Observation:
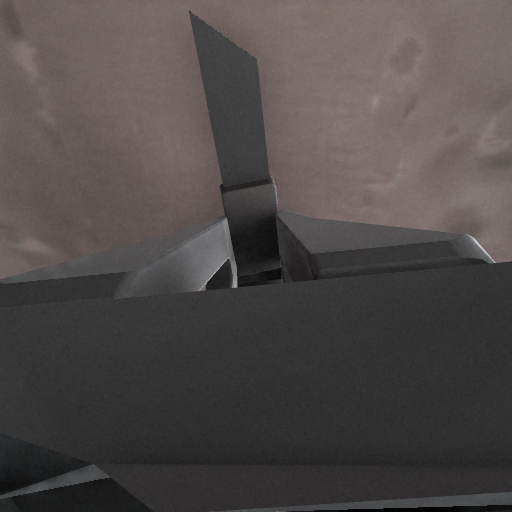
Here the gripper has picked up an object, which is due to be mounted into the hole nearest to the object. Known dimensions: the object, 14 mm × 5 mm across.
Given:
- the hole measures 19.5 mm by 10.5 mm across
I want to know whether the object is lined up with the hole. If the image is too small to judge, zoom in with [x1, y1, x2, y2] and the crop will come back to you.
[160, 110, 430, 380]
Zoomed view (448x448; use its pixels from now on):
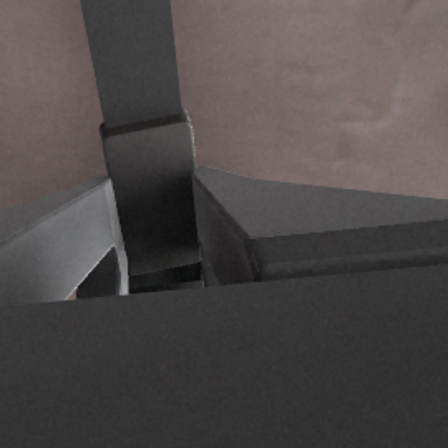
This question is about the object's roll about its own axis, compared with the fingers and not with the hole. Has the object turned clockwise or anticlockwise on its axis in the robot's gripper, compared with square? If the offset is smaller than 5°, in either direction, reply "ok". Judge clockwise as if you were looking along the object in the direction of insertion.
anticlockwise
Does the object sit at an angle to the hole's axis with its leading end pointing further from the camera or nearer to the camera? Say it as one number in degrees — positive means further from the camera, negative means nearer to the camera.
1
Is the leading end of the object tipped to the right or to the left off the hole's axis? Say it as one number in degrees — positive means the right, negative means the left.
1
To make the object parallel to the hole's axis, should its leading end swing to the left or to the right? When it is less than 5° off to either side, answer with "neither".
neither
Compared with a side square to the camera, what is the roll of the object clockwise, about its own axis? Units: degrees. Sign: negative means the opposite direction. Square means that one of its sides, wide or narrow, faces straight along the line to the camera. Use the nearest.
-5
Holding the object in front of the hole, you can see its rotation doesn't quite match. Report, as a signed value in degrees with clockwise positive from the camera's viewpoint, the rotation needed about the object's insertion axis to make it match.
+7 degrees
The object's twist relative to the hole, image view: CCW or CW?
CCW
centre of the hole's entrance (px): (166, 264)
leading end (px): (165, 261)
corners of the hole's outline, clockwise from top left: (112, 250), (216, 239), (223, 278), (113, 290)
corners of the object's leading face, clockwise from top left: (125, 259), (199, 244), (205, 262), (129, 278)
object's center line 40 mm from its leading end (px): (134, 61)
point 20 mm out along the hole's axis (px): (155, 175)
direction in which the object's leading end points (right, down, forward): [0.11, 0.73, 0.67]
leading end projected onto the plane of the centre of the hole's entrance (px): (165, 266)
